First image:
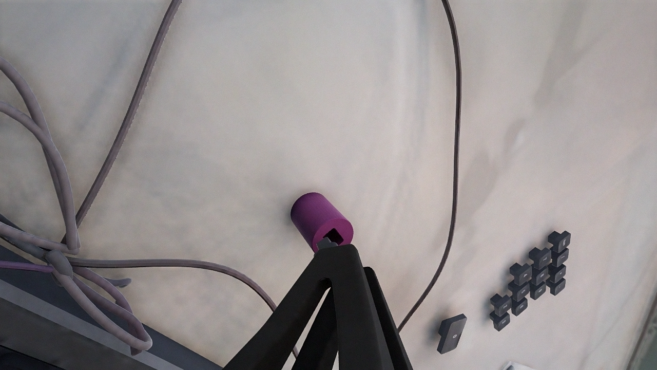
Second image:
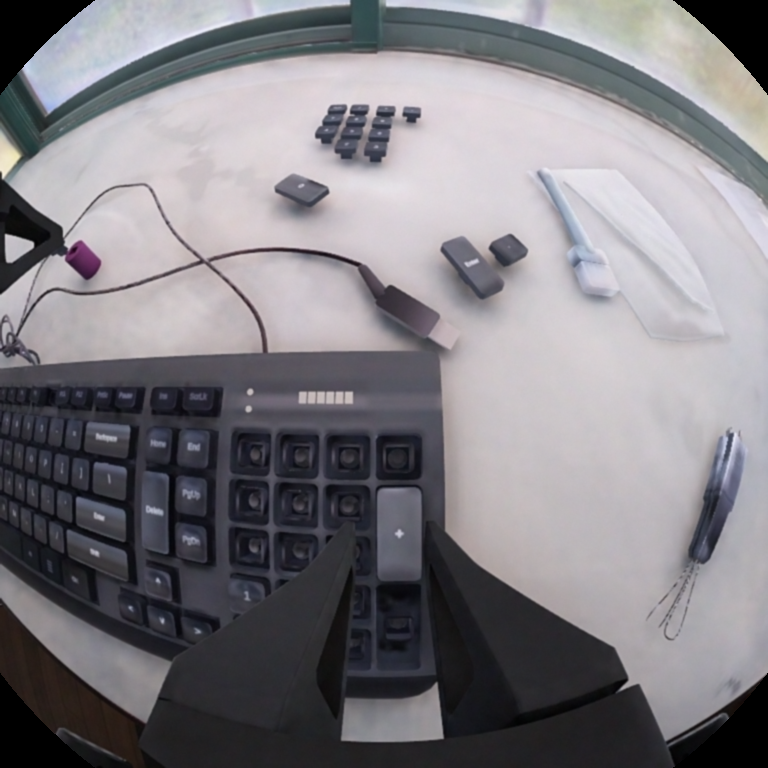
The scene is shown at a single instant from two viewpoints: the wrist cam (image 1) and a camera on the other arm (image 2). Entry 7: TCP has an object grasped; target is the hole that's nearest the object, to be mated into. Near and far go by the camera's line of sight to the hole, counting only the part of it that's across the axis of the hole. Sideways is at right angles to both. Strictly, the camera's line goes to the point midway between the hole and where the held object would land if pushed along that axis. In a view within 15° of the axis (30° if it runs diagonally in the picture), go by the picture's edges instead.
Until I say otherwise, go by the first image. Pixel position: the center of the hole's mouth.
(333, 238)
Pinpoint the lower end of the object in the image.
(326, 245)
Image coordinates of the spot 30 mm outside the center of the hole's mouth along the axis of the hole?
(371, 283)
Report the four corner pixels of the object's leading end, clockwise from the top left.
(315, 243), (326, 236), (336, 247), (325, 255)
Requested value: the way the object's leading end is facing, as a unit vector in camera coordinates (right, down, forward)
[-0.31, -0.49, 0.81]
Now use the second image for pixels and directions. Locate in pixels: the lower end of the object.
(64, 252)
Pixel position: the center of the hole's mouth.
(73, 250)
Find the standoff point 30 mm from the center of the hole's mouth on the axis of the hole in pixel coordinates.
(50, 226)
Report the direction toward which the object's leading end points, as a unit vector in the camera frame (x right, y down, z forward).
[0.00, 0.17, 0.99]
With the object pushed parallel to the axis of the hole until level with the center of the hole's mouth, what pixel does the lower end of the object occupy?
(68, 256)
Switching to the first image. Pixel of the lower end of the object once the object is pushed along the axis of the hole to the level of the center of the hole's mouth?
(321, 239)
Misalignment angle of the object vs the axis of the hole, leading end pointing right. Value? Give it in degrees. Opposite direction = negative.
9
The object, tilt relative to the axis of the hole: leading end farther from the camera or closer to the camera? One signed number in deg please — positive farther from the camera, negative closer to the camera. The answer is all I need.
0
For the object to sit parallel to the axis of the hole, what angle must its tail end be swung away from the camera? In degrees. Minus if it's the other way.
0
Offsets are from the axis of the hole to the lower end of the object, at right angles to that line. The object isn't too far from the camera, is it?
No, it isn't.
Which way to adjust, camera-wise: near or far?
Far.
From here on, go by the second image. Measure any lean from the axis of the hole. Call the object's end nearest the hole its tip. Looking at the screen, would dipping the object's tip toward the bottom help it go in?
Yes
